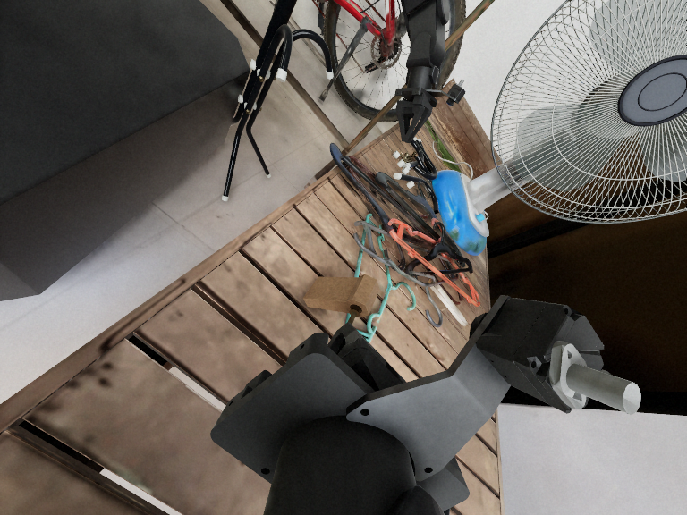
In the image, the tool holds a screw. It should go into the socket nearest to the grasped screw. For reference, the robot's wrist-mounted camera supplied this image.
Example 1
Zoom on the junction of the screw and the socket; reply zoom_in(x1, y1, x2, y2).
zoom_in(300, 270, 400, 370)
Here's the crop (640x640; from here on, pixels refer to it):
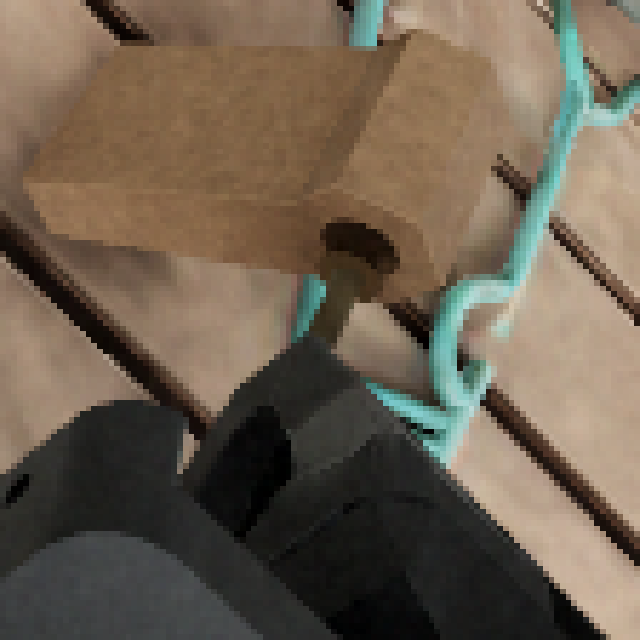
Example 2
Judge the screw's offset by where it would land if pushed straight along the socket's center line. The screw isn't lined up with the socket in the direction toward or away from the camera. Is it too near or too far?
Too far
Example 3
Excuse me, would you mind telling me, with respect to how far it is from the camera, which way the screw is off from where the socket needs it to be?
Too far from the camera
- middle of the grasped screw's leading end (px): (356, 262)
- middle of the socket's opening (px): (360, 248)
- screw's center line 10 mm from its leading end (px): (332, 313)
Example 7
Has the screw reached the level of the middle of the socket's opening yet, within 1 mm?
yes
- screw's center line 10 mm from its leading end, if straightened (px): (330, 316)
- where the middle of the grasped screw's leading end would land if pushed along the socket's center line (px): (357, 260)
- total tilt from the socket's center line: 5°
